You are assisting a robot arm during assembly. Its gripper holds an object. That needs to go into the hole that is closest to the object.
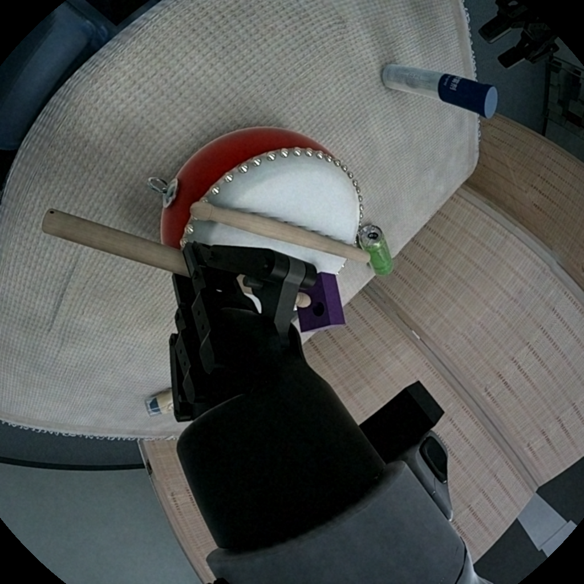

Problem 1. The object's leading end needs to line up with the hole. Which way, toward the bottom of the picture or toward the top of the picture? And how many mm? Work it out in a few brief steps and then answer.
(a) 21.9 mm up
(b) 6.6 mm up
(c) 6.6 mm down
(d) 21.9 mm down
Leading end at [308, 302], hole at [318, 308]
Gap along the axis ≈ 19.2 mm
Pushed straight in, it lands at [321, 302]
Its miss has a component of 6.3 px toward the top of the picture
Scale that way ≈ 0.96 px/mm
Offset = 6.3 / 0.96 = 6.6 mm
So: c
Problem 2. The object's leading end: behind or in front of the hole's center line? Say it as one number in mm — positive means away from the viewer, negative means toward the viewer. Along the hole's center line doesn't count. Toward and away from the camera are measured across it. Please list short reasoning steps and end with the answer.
Leading end at [308, 302], hole at [318, 308]
Gap along the axis ≈ 19.2 mm
Pushed straight in, it lands at [321, 302]
Its miss has a component of 2.8 px toward the viewer
Scale that way ≈ 0.74 px/mm
Offset = 2.8 / 0.74 = 3.8 mm
So: -3.8
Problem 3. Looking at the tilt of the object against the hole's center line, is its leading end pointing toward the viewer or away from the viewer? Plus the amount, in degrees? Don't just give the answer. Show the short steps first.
Leading end at [308, 302]
50 mm back along its center line: [267, 289]
If it were straight, that would be at [269, 300]
The difference has a component of 3.3 px away from the viewer
At about 0.73 px/mm, that's 3.3 / 0.73 = 4.5 mm
Its tail end leans asin(4.5 / 50) = 5° that way, so its leading end points toward the viewer
So: 5 degrees toward
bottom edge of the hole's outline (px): [318, 316]
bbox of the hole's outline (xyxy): [312, 301, 324, 316]
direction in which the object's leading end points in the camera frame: [0.76, 0.24, 0.61]
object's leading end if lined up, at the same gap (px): [305, 308]
